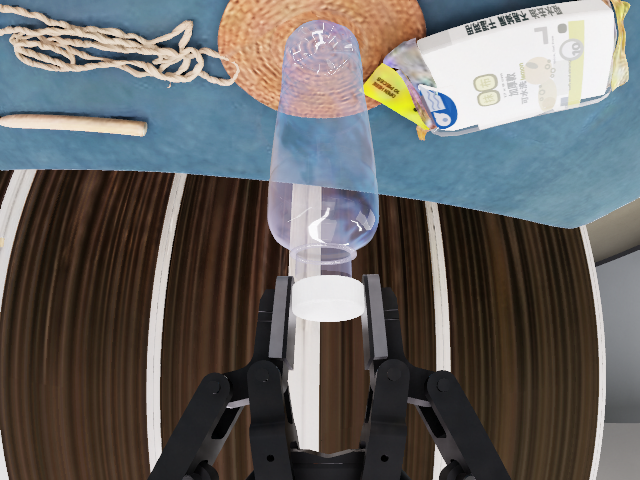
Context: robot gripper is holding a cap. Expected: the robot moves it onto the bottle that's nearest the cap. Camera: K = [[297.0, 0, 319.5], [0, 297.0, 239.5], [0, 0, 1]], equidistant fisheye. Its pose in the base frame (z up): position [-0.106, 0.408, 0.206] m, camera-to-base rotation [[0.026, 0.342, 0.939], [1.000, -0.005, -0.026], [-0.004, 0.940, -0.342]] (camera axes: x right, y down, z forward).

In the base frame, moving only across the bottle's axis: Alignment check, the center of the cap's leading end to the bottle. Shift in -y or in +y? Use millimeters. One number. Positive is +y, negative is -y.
-2.1

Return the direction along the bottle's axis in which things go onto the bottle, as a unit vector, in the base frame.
[0.00, 0.00, -1.00]
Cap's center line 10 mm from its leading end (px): (328, 311)
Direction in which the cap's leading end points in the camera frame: [0.00, -0.86, 0.51]

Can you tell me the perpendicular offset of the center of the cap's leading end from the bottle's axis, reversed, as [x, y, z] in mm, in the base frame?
[2.3, -2.1, 0.0]
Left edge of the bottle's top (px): (289, 256)
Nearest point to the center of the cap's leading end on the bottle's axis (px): (323, 290)

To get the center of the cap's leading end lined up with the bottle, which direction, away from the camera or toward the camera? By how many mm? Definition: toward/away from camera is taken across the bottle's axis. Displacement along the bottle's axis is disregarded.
Away, 2.4 mm
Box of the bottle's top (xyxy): [289, 245, 357, 265]
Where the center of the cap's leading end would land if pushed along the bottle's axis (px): (328, 254)
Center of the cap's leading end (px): (328, 289)

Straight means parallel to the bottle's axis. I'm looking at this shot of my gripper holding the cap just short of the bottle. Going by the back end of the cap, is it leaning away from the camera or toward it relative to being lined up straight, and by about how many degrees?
Toward the camera, 11°

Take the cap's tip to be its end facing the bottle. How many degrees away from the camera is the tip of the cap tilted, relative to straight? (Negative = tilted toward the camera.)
11°
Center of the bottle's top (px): (323, 256)
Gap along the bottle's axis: 15.7 mm
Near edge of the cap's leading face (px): (328, 274)
